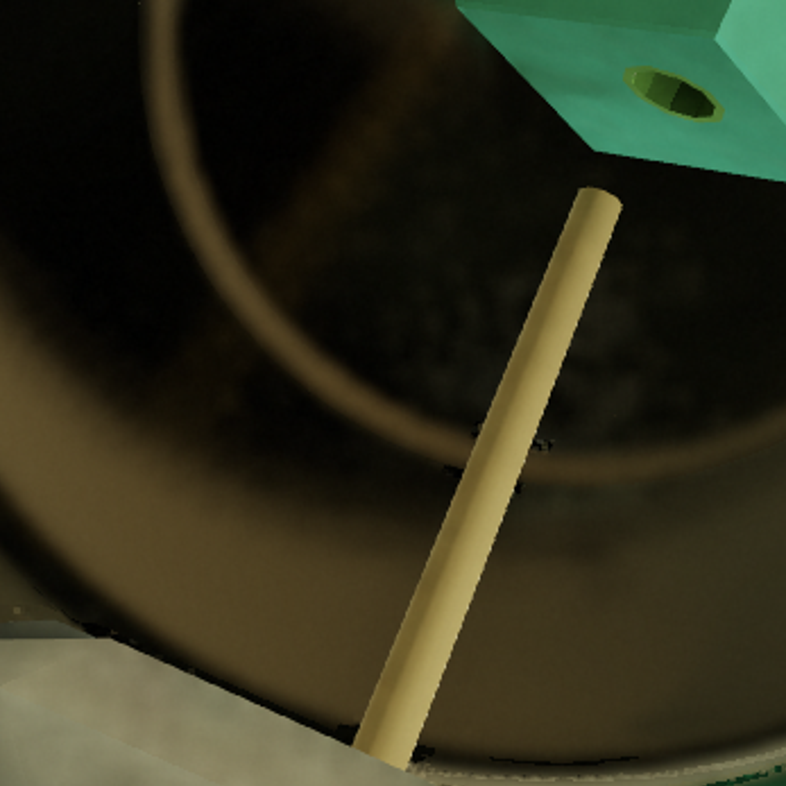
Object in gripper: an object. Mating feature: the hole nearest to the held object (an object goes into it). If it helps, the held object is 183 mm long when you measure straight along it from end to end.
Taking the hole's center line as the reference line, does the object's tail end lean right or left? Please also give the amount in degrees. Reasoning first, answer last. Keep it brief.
Leading end at [600, 200]
50 mm back along its center line: [403, 695]
If it were straight, that would be at [372, 696]
The difference has a component of 27.5 px right
At about 11.64 px/mm, that's 27.5 / 11.64 = 2.4 mm
Its tail end leans asin(2.4 / 50) = 3° that way, so its leading end points left
Answer: right, 3°
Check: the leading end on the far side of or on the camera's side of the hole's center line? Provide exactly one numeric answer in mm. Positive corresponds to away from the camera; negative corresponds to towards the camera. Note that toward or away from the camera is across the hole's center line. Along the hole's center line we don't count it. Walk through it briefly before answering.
Leading end at [600, 200], hole at [673, 94]
Gap along the axis ≈ 11.7 mm
Pushed straight in, it lands at [649, 92]
Its miss has a component of 7.5 px away from the camera
Scale that way ≈ 3.87 px/mm
Offset = 7.5 / 3.87 = 1.9 mm
Answer: 1.9
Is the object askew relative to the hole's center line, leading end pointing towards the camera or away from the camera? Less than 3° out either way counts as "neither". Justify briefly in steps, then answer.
If it were straight, the object would be seen about 72° from end-on
It's seen about 64° from end-on
Its tail end leans 72 - 64 = 8° towards the camera, so its leading end points away from the camera
Answer: away
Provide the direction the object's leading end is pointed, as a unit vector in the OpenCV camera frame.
[0.35, -0.86, 0.38]
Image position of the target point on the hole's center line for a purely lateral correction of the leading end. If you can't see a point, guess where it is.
[623, 203]
